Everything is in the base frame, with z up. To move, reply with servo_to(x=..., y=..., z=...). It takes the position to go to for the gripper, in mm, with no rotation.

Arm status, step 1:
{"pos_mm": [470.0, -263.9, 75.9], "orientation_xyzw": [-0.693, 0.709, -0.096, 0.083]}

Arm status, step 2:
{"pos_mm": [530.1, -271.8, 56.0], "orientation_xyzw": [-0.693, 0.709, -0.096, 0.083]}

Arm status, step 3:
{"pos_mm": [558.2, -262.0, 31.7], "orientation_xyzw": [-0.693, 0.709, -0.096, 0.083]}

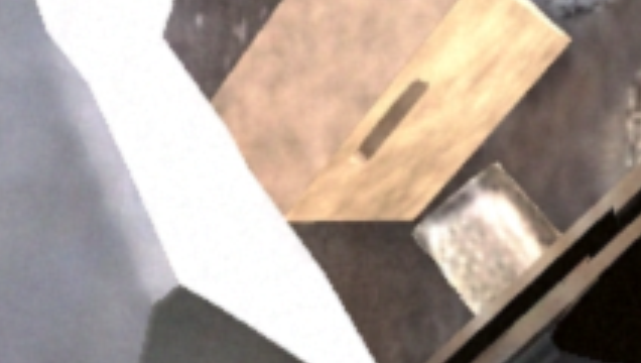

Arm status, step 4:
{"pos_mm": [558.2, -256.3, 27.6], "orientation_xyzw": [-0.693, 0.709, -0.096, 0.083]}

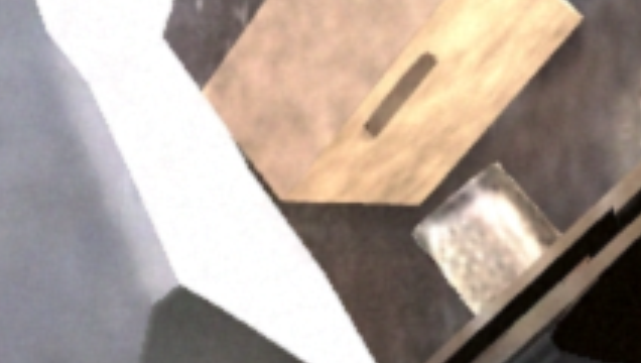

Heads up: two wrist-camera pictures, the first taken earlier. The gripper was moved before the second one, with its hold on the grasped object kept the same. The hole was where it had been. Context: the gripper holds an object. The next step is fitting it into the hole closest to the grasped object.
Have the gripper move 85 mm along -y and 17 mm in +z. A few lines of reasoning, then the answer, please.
Now at [558.2, -256.3, 27.6]
Move by [0.0, -85.0, 17.0]
x: 558.2 + 0.0 = 558.2
y: -256.3 - 85.0 = -341.3
z: 27.6 + 17.0 = 44.6
So: servo_to(x=558.2, y=-341.3, z=44.6)
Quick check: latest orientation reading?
[-0.693, 0.709, -0.096, 0.083]
